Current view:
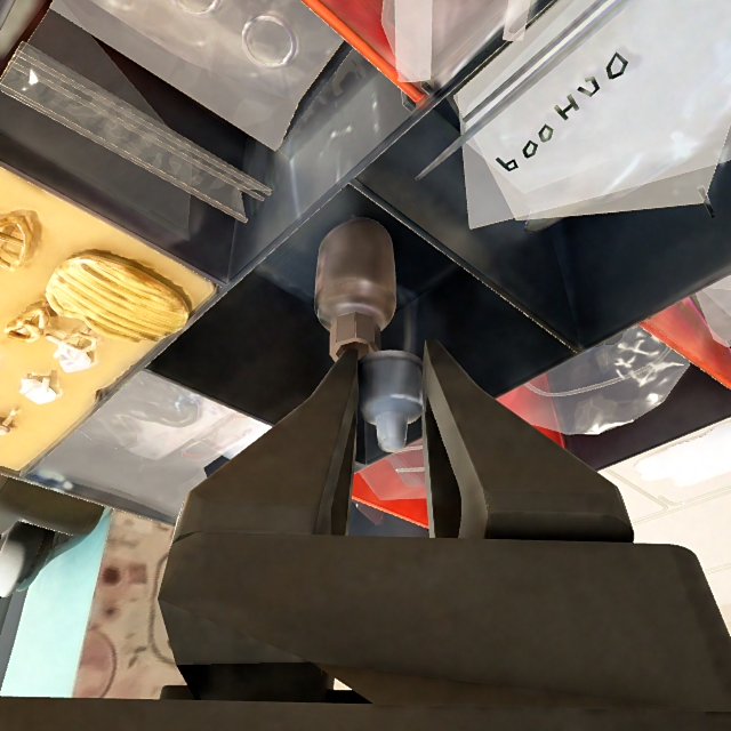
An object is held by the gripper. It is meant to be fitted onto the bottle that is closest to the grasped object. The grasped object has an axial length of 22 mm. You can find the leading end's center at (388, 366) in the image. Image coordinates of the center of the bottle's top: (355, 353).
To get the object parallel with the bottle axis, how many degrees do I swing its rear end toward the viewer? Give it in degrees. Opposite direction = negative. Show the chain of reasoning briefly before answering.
If it were straight, the object would be seen about 53° from end-on
It's seen about 60° from end-on
Its rear end leans 60 - 53 = 7° away from the viewer, so its leading end points toward the viewer
=> +7
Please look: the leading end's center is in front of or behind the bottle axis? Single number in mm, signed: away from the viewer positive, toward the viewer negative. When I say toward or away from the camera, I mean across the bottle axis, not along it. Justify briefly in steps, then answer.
Leading end at (388, 366), bottle at (355, 353)
Gap along the axis ≈ 3.2 mm
Pushed straight on, it lands at (388, 356)
Its miss has a component of 3.5 px away from the viewer
Scale that way ≈ 2.46 px/mm
Offset = 3.5 / 2.46 = 1.4 mm
=> +1.4
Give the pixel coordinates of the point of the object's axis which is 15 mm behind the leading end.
(390, 421)
